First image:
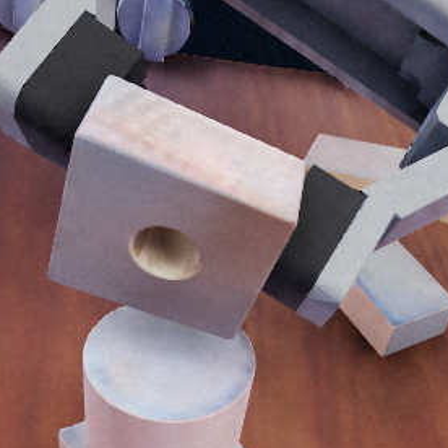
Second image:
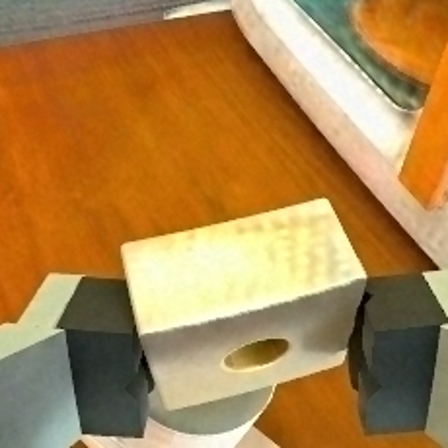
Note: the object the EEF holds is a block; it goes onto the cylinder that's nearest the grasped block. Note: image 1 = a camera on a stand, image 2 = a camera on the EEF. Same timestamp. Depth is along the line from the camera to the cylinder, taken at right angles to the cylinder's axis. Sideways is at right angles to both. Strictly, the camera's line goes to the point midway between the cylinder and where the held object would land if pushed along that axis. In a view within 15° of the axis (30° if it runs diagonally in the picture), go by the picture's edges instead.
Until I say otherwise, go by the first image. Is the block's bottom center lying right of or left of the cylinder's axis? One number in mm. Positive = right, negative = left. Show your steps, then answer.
Bottom at [154, 281], cylinder at [173, 354]
Gap along the axis ≈ 12.5 mm
Pushed straight on, it lands at [151, 332]
Its miss has a component of 23.4 px left
Scale that way ≈ 5.95 px/mm
Offset = 23.4 / 5.95 = 3.9 mm
Final answer: -3.9
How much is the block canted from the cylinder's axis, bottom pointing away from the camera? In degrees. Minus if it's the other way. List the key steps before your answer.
If it were straight, the block would be seen about 47° from end-on
It's seen about 42° from end-on
Its tail end leans 47 - 42 = 5° towards the camera, so its bottom points away from the camera
Final answer: 5
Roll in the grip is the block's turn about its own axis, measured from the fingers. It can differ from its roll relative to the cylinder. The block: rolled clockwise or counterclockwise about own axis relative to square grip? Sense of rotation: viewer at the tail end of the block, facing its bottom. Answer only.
Counterclockwise
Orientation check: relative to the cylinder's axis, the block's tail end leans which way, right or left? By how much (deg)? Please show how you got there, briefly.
Bottom at [154, 281]
20 mm back along its center line: [186, 194]
If it were straight, that would be at [160, 179]
The difference has a component of 27.2 px right
At about 7.28 px/mm, that's 27.2 / 7.28 = 3.7 mm
Its tail end leans asin(3.7 / 20) = 11° that way, so its bottom points left
Final answer: Right, 11 degrees
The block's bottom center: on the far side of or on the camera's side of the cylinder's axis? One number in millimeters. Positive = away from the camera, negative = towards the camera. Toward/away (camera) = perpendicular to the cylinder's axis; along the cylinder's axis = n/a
4.8
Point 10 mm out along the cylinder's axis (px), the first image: [176, 314]
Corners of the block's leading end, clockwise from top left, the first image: [75, 218], [245, 281], [232, 343], [45, 280]
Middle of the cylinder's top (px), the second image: [198, 362]
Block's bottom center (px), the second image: [243, 352]
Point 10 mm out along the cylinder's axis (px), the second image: [207, 341]
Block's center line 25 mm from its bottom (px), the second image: [241, 278]
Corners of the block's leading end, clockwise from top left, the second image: [146, 335], [313, 294], [344, 364], [165, 412]
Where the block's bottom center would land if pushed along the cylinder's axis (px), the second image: [229, 378]
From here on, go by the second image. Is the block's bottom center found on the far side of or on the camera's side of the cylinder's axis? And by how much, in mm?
Camera's side, 0.4 mm
